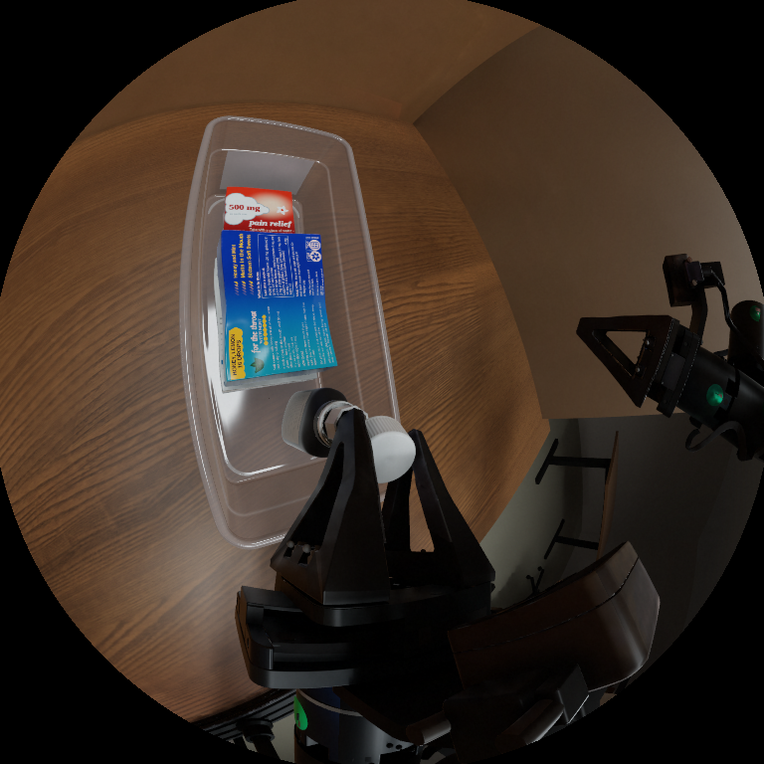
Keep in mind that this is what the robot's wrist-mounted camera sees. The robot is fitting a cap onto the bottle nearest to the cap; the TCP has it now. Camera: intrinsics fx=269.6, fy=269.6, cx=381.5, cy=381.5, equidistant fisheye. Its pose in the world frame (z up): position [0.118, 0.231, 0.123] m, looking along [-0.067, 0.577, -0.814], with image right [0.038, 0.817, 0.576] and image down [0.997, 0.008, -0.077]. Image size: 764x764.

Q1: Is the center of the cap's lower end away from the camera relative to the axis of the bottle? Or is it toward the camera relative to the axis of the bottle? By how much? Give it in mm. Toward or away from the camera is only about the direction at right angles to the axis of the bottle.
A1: 1.7 mm away
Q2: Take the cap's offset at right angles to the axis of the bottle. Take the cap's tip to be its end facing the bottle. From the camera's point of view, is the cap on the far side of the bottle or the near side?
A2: The far side
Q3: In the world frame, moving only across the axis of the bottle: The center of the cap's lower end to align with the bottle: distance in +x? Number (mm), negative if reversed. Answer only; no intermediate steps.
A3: -6.3
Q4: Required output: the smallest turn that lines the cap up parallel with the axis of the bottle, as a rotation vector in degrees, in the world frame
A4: [-15, -23, 0]
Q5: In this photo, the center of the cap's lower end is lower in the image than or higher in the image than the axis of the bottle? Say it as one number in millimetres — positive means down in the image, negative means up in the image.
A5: +6.1
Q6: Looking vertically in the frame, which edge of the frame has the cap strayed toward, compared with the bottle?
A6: The bottom edge
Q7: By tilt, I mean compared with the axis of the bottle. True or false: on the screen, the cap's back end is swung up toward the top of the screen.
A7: False
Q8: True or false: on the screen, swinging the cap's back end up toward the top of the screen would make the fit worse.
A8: False
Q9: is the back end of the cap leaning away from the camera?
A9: no
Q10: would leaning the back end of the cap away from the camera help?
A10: yes
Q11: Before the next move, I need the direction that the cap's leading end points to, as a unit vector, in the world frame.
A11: [-0.39, 0.25, -0.88]
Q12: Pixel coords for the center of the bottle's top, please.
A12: (352, 426)
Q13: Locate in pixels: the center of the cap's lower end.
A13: (376, 442)
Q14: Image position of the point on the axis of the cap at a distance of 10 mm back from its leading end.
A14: (383, 452)
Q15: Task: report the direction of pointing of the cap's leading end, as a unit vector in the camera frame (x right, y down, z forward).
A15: [-0.32, -0.32, 0.89]
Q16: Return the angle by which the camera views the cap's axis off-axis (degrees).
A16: 36
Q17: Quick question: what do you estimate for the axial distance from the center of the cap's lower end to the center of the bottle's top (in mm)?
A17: 23.5
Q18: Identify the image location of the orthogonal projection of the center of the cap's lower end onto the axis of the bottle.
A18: (375, 429)
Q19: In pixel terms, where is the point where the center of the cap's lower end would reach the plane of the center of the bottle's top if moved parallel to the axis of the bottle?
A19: (353, 437)
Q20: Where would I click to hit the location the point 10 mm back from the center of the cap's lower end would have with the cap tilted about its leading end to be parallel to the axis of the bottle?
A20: (388, 444)
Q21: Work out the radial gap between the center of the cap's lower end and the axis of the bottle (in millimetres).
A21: 6.3
